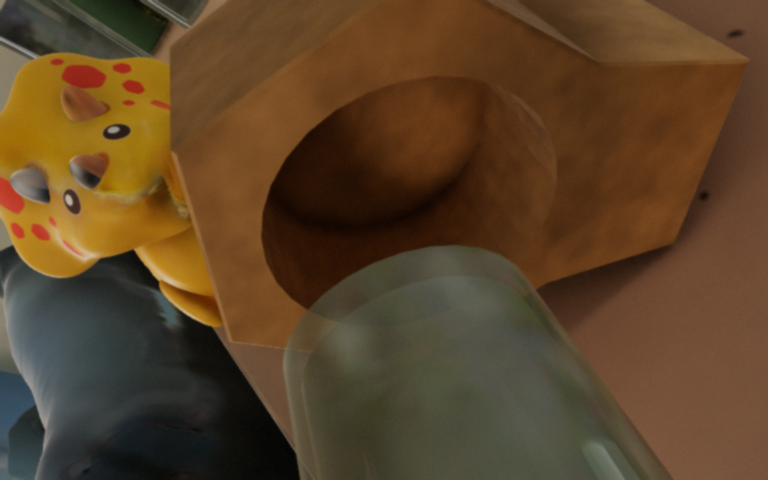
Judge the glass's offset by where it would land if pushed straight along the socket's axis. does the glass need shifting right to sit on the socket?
yes

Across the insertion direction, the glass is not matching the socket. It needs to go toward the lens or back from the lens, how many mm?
Toward the lens, 27 mm.
